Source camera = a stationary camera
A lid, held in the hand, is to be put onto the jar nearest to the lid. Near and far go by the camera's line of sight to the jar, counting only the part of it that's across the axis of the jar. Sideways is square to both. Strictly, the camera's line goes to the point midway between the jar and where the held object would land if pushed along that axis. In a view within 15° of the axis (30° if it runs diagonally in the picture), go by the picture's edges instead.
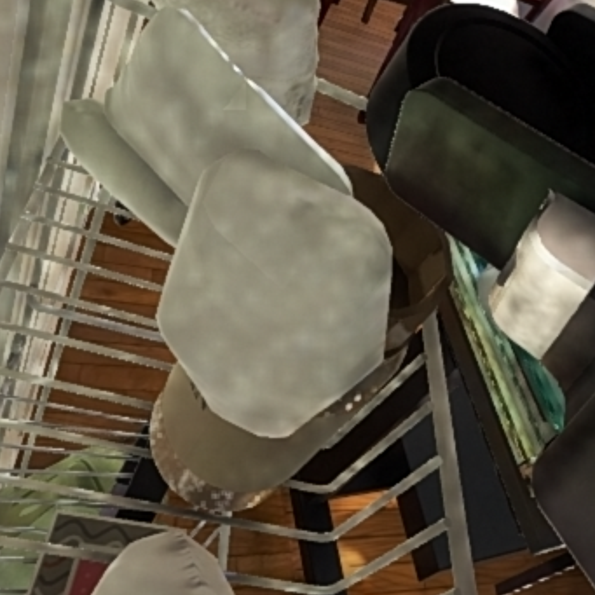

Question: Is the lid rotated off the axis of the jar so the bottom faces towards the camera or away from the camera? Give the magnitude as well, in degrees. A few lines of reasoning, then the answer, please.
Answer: If it were straight, the lid would be seen about 59° from end-on
It's seen about 49° from end-on
Its upper end leans 59 - 49 = 10° towards the camera, so its bottom points away from the camera
So: 10 degrees away
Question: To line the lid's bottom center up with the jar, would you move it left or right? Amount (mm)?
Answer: 3.9 mm left
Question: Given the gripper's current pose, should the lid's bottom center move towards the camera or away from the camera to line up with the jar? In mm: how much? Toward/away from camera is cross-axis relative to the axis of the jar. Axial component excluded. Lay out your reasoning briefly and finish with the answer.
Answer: Bottom at [463, 146], jar at [373, 234]
Gap along the axis ≈ 20.3 mm
Pushed straight on, it lands at [415, 207]
Its miss has a component of 46.8 px away from the camera
Scale that way ≈ 2.97 px/mm
Offset = 46.8 / 2.97 = 15.8 mm
So: 15.8 mm towards
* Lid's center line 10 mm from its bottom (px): [489, 117]
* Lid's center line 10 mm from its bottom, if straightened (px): [490, 111]
